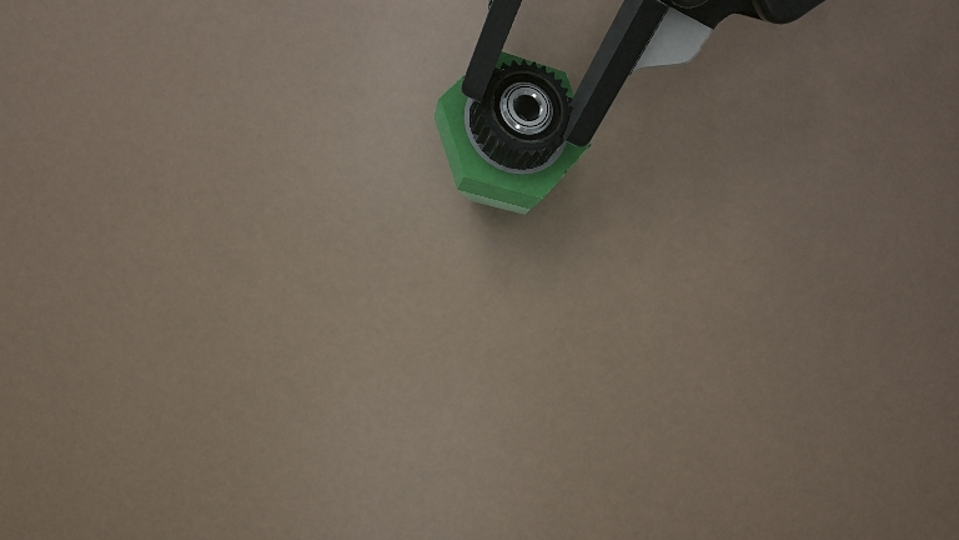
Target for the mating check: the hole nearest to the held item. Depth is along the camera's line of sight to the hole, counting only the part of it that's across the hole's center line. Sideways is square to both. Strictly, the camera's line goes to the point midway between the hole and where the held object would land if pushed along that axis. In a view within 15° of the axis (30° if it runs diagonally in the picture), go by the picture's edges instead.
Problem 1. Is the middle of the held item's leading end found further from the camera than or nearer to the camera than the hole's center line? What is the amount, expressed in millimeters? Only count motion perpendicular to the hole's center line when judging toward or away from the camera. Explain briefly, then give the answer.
Leading end at (515, 125), hole at (517, 121)
Gap along the axis ≈ 2.2 mm
Pushed straight in, it lands at (513, 128)
Its miss has a component of 8.2 px nearer to the camera
Scale that way ≈ 2.9 px/mm
Offset = 8.2 / 2.9 = 2.8 mm
So: nearer, 2.8 mm
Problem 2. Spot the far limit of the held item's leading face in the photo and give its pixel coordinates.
(537, 90)
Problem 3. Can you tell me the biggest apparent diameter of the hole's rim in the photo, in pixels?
100 px
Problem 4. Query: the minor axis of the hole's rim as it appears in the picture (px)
89 px
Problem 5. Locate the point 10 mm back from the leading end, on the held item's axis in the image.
(525, 109)
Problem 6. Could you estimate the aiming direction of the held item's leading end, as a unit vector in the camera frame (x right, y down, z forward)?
[-0.21, 0.13, 0.97]
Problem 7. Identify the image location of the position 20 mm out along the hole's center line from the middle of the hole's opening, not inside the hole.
(539, 88)
